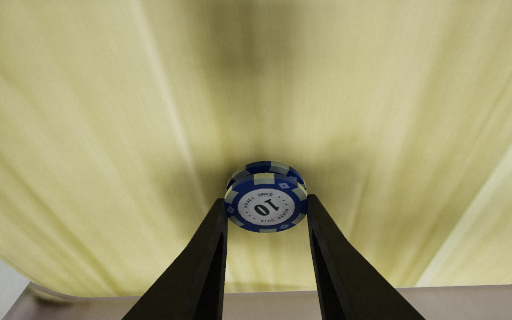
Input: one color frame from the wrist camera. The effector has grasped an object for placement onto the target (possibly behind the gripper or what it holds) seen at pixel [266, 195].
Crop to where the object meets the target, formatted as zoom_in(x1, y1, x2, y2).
zoom_in(190, 120, 340, 270)
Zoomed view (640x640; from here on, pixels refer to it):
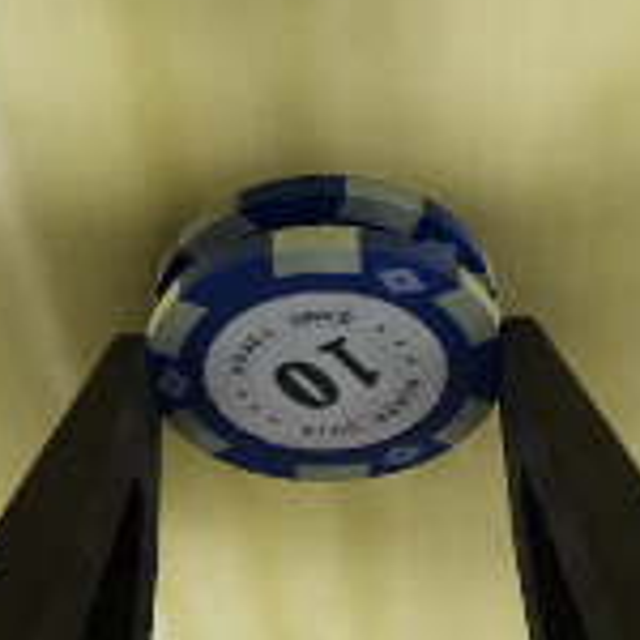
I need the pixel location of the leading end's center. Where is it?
(324, 354)
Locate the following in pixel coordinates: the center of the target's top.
(324, 321)
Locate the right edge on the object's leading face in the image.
(503, 352)
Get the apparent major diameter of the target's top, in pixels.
341 px
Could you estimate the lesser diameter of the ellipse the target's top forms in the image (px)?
230 px
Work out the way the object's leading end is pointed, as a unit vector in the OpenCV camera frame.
[0.01, -0.64, 0.77]
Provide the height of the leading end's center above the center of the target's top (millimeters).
5.6 mm
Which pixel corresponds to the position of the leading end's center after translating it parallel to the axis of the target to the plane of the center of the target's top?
(324, 317)
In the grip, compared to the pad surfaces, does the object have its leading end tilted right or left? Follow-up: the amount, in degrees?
Unclear from this view: somewhere between 17 degrees left and 18 degrees right. I'd look again from closer, or from another side.
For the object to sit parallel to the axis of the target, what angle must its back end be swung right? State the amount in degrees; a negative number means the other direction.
0
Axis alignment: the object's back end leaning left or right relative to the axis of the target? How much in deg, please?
0 degrees
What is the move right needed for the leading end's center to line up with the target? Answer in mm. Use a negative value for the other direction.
0.1
